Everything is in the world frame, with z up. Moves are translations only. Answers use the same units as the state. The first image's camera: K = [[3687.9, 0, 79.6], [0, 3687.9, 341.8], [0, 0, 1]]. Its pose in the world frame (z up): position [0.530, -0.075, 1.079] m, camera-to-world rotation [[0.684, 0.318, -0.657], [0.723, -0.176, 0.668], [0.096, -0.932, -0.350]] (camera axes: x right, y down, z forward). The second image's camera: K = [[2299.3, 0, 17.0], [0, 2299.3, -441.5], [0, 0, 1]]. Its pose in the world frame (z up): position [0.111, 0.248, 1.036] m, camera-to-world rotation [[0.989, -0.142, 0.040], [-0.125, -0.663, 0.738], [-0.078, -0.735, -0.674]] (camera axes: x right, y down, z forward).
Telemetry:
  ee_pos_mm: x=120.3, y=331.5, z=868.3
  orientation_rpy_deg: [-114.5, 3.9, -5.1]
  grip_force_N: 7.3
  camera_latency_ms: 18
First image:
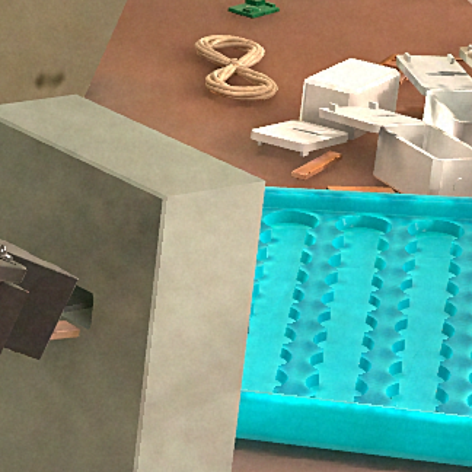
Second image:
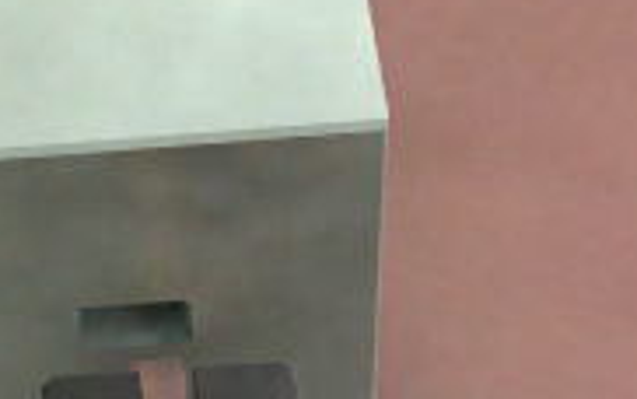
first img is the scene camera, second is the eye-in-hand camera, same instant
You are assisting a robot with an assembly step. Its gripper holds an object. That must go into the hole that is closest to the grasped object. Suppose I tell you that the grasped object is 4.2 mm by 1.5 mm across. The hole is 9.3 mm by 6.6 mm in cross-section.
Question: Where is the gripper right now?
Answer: x=120.3, y=331.5, z=868.3
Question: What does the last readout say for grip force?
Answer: 7.3 N
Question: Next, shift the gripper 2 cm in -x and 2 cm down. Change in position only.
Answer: x=-20.0, y=0.0, z=-20.0
